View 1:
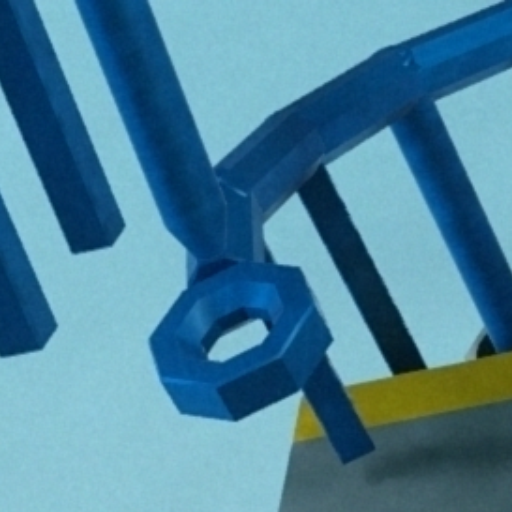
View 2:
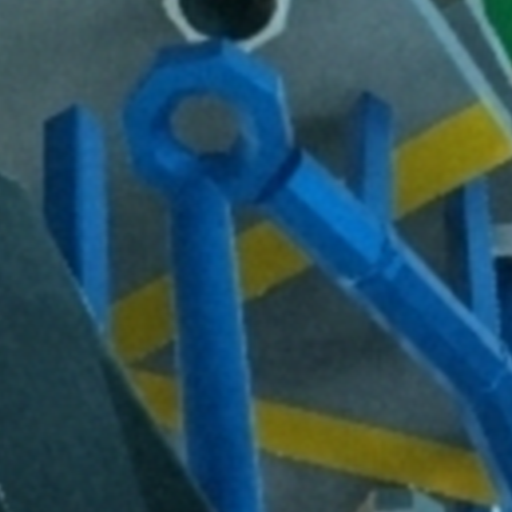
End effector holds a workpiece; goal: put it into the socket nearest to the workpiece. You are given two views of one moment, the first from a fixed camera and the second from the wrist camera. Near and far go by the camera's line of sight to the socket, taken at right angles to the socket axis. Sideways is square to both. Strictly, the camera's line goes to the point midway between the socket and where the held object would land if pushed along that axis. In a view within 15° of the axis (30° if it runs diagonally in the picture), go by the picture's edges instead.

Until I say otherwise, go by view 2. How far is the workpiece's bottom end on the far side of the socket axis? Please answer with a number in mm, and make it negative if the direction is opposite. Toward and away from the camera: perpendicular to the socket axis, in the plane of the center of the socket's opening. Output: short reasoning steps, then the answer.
View 2: leading end at (195, 183), socket at (203, 135)
View 1: leading end at (211, 254), socket at (230, 321)
Let g be the gap along the axis, d the offset away from view 2's camera, and s the offset to the right in view 2
s ≈ 0.1 mm
In view 2 it looks 4.6 mm out along the axis: 0.45 g + 0.89 d = 4.6
In view 1 it looks 6.0 mm out along the axis: 0.82 g + 0.18 d + 0.54 s = 6.0
Solving: g = 6.9 mm, d = 1.7 mm
So: +1.7

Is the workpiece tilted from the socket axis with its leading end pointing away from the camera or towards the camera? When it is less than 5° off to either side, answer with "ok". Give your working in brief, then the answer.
If it were straight, the workpiece would be seen about 28° from end-on
It's seen about 41° from end-on
Its rear end leans 41 - 28 = 13° away from the camera, so its leading end points towards the camera
So: towards

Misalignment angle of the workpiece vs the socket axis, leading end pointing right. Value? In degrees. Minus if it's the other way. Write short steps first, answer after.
Leading end at (195, 183)
30 mm back along its center line: (217, 426)
If it were straight, that would be at (166, 356)
The difference has a component of 62.1 px right
At about 12.25 px/mm, that's 62.1 / 12.25 = 5.1 mm
Its rear end leans asin(5.1 / 30) = 10° that way, so its leading end points left
So: -10
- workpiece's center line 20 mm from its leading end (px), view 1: (130, 48)
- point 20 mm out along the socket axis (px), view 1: (133, 155)
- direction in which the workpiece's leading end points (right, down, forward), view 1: [0.28, 0.80, 0.53]
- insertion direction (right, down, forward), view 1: [0.32, 0.61, 0.72]
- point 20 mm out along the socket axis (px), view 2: (186, 235)
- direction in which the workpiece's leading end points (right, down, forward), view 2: [0.02, -0.50, 0.87]
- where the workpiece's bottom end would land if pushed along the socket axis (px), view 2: (201, 150)
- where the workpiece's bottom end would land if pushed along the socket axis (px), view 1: (242, 310)
